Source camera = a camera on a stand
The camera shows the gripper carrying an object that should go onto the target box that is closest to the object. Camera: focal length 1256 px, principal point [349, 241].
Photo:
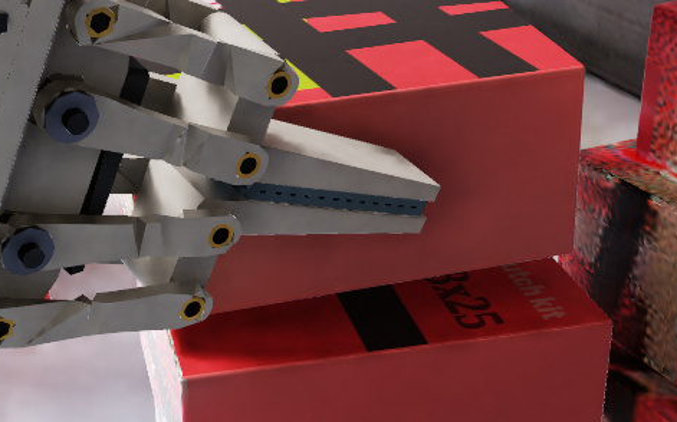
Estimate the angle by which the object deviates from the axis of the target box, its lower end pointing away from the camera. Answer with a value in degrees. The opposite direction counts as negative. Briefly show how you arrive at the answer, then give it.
Lower end at [316, 197]
50 mm back along its center line: [308, 42]
If it were straight, that would be at [315, 39]
The difference has a component of 2.4 px nearer to the camera
At about 1.01 px/mm, that's 2.4 / 1.01 = 2.4 mm
Its upper end leans asin(2.4 / 50) = 3° that way, so its lower end points further from the camera
Answer: 3
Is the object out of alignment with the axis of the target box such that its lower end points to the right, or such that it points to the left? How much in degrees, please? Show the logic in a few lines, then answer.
Lower end at [316, 197]
50 mm back along its center line: [308, 42]
If it were straight, that would be at [315, 39]
The difference has a component of 6.3 px to the left
At about 3.45 px/mm, that's 6.3 / 3.45 = 1.8 mm
Its upper end leans asin(1.8 / 50) = 2° that way, so its lower end points to the right
Answer: right, 2 degrees
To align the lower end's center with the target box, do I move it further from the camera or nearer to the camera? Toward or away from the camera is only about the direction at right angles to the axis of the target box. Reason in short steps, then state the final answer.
Lower end at [316, 197], target box at [348, 252]
Gap along the axis ≈ 12.3 mm
Pushed straight on, it lands at [316, 233]
Its miss has a component of 19.3 px further from the camera
Scale that way ≈ 1.42 px/mm
Offset = 19.3 / 1.42 = 13.6 mm
Answer: nearer
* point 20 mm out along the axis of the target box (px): [349, 192]
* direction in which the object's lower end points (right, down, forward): [0.03, 0.88, 0.48]
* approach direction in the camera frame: [-0.01, 0.90, 0.44]
